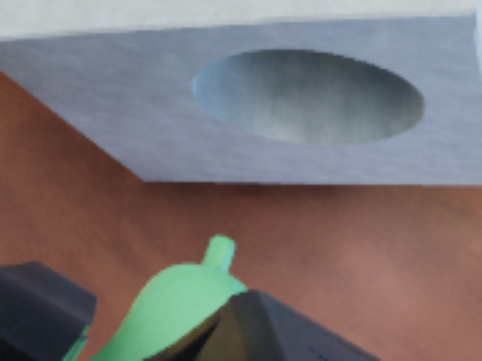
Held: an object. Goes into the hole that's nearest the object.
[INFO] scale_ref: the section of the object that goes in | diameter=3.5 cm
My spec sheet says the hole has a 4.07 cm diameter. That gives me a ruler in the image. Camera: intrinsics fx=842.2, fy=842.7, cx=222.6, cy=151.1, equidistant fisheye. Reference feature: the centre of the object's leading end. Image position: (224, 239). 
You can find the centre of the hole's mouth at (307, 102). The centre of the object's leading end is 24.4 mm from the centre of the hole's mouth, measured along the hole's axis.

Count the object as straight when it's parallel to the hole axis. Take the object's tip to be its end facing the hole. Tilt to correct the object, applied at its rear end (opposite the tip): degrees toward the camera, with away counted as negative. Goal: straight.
-6.7°
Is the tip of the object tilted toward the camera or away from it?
away
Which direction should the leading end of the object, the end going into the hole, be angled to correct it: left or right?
left
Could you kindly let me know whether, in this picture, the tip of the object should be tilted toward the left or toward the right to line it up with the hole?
The tip should be tilted toward the left.
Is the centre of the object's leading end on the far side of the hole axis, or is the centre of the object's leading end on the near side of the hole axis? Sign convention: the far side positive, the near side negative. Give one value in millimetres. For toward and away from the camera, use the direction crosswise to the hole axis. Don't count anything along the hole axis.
4.7
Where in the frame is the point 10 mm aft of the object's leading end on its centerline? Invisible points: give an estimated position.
(205, 293)
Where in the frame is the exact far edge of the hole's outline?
(299, 142)
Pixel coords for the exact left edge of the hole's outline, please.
(190, 89)
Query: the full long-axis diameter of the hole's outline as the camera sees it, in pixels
234
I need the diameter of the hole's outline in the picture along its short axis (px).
93
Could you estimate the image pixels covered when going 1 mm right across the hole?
5.8
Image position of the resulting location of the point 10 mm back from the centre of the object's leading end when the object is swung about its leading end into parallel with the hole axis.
(216, 297)
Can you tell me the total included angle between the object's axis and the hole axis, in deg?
12.4
